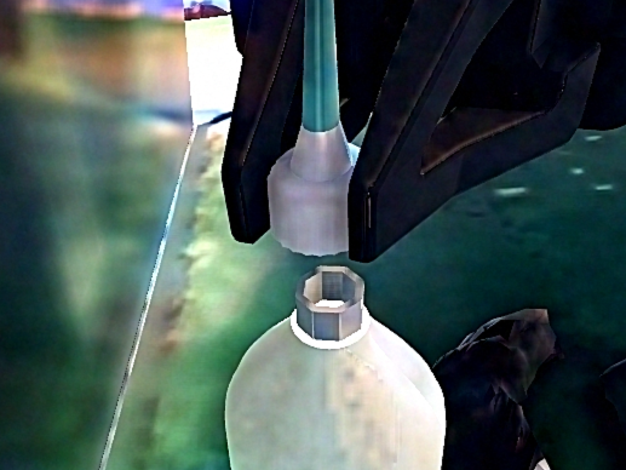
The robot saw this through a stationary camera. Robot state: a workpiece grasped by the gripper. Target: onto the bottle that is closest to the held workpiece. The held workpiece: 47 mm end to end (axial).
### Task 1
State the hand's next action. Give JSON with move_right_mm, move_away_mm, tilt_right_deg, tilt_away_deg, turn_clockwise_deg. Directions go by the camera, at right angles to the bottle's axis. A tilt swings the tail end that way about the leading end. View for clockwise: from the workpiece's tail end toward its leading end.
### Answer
{"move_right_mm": 1.1, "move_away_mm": 2.4, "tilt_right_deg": 0, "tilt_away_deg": 0, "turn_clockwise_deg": 0}
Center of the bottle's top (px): (329, 288)
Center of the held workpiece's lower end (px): (321, 222)
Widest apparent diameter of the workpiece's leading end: 105 px
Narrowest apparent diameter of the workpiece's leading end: 67 px
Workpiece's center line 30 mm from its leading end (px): (320, 43)
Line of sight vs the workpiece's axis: 50°
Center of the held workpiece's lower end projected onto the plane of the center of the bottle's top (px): (323, 298)
